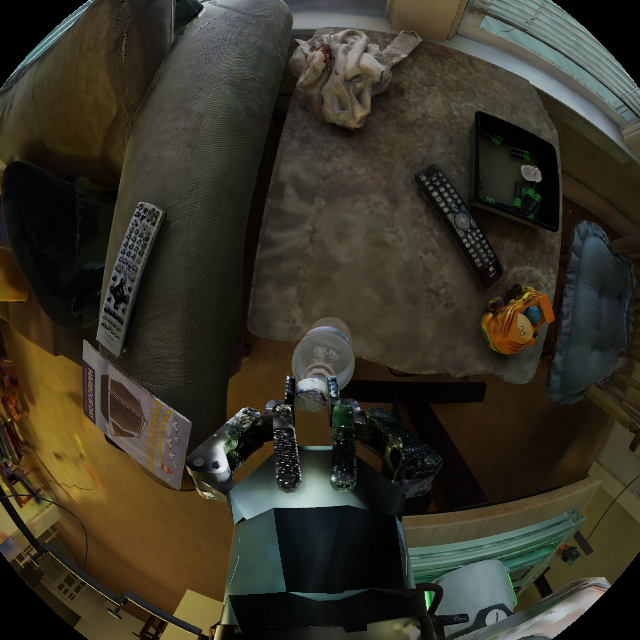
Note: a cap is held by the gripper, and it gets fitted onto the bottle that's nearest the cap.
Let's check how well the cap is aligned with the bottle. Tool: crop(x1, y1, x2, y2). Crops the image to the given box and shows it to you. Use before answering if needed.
crop(260, 330, 360, 430)
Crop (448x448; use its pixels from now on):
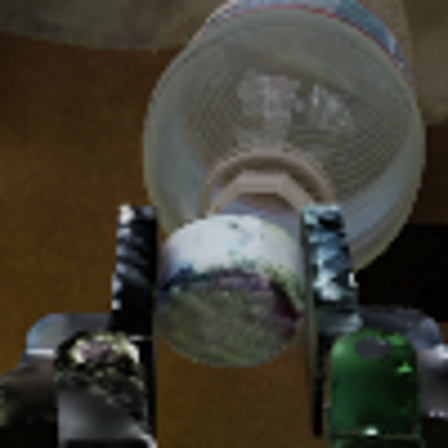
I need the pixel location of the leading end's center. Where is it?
(231, 274)
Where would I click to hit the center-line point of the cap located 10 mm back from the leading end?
(232, 315)
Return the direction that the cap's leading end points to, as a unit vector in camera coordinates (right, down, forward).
[-0.04, -0.47, 0.88]
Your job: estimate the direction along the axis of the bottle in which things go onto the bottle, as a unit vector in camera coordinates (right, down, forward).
[0.09, -0.15, 0.99]
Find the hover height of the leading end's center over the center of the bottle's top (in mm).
23 mm
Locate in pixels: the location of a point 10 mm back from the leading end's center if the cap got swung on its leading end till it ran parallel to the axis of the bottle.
(224, 298)
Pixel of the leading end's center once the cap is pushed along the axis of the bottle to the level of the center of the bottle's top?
(246, 225)
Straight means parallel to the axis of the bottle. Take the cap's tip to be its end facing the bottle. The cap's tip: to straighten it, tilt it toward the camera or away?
Away, by 17°.
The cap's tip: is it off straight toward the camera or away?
Toward, by 17°.
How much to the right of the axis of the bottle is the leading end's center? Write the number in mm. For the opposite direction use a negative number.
-3
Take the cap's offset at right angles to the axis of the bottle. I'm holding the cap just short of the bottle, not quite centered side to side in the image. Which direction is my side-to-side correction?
Rightward.
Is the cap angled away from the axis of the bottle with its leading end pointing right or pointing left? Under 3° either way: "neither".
Left
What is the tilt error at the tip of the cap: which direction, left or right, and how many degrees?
Left, 12°
